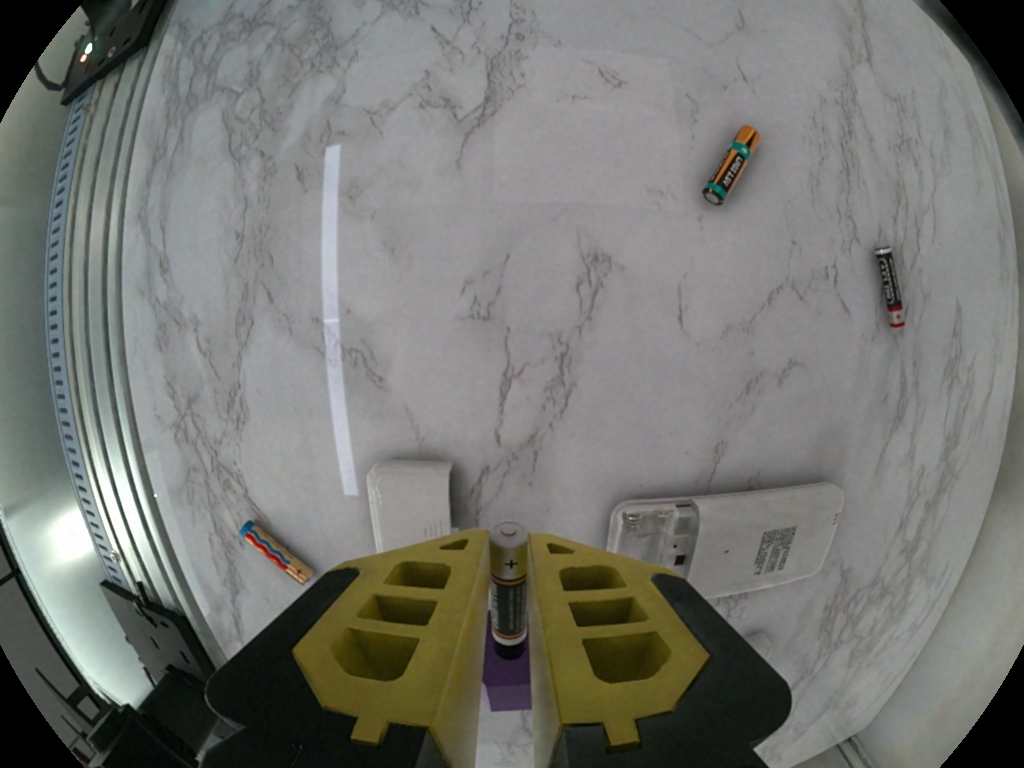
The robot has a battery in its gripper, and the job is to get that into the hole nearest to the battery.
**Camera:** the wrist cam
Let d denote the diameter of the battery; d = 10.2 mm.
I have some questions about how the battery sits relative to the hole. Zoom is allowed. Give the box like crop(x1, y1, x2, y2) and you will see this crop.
crop(440, 560, 610, 730)
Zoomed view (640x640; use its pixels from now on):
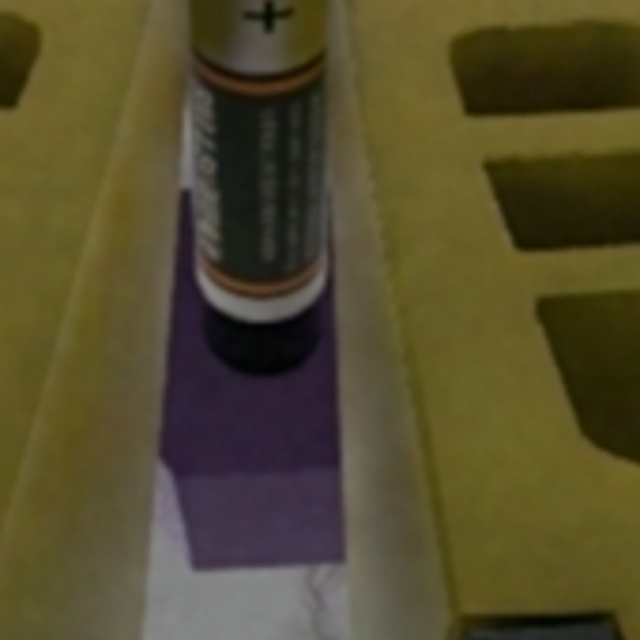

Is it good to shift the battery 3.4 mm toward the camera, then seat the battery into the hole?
No. That move goes the wrong way. Swing the battery's tail end 11° toward the camera, pivoting on its leading end. Shift the battery 3.4 mm away from the camera. Then slide it straight in.
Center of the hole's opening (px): (263, 322)
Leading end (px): (261, 274)
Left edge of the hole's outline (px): (201, 322)
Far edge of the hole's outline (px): (262, 269)
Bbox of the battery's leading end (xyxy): [198, 225, 325, 324]
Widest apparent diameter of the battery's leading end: 127 px
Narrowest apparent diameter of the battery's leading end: 99 px
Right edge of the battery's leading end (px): (325, 273)
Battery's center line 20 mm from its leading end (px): (260, 128)
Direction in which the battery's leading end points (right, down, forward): [0.00, 0.93, 0.36]
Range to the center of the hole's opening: 14.9 cm
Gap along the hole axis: 21.1 mm
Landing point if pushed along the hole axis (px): (262, 355)
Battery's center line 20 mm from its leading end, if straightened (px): (261, 170)
